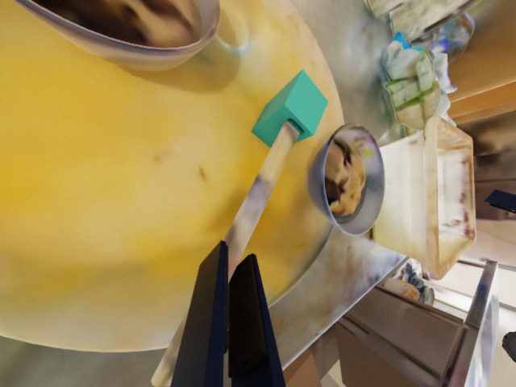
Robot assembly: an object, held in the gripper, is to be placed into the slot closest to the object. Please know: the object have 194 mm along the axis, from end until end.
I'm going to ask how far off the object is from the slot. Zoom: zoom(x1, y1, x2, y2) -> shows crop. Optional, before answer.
zoom(250, 100, 350, 200)
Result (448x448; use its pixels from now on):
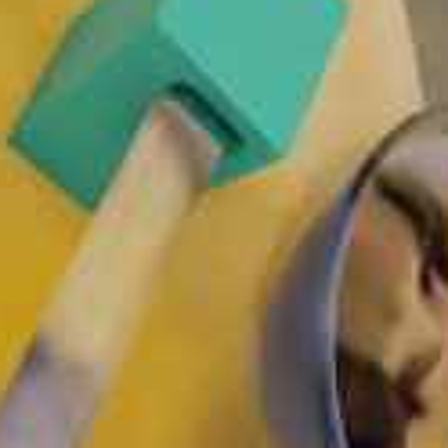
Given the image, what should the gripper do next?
Move the object 2.0 mm to the right and 1.8 mm toward the viewer. Then push it straight in.
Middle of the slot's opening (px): (202, 121)
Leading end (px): (187, 130)
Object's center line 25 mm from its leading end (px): (137, 229)
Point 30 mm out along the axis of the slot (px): (144, 243)
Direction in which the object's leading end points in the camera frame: [0.43, -0.87, 0.24]
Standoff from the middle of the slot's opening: 1.9 mm
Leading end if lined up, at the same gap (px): (198, 128)
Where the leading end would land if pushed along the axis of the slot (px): (190, 122)
